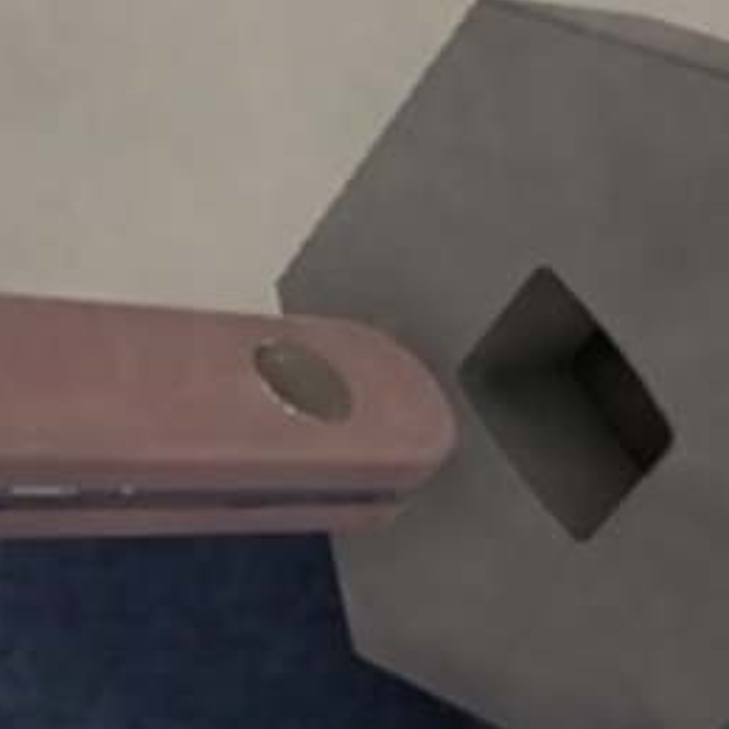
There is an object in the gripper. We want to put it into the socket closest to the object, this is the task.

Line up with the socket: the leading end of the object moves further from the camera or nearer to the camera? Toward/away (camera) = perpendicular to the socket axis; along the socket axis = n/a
Nearer

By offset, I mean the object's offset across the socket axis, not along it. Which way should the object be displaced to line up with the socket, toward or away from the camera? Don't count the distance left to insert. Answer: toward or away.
toward

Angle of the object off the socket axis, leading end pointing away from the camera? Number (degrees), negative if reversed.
-3.0

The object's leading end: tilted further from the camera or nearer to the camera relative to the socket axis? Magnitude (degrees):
Nearer, 3.0 deg

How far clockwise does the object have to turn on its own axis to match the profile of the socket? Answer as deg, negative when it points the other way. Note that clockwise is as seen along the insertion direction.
-1.5

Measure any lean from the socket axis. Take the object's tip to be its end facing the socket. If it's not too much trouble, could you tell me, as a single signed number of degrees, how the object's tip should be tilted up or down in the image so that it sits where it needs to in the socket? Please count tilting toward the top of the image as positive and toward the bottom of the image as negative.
+6.0°

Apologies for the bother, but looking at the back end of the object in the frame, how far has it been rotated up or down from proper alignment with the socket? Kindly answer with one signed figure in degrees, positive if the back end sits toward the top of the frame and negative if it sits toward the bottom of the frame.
+6.0°

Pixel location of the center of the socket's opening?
(562, 404)

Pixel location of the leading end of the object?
(413, 426)

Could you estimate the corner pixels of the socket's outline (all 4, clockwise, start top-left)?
(547, 253), (683, 432), (577, 553), (448, 378)

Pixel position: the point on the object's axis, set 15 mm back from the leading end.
(221, 421)

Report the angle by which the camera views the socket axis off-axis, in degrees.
39.1 deg

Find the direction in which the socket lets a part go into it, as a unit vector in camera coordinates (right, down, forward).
[0.52, -0.14, 0.84]

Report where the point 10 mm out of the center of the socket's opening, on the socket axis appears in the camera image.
(464, 415)

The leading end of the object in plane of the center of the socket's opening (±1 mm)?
No

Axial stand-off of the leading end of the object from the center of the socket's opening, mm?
14.1 mm

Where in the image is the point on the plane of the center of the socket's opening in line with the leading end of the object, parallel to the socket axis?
(555, 410)
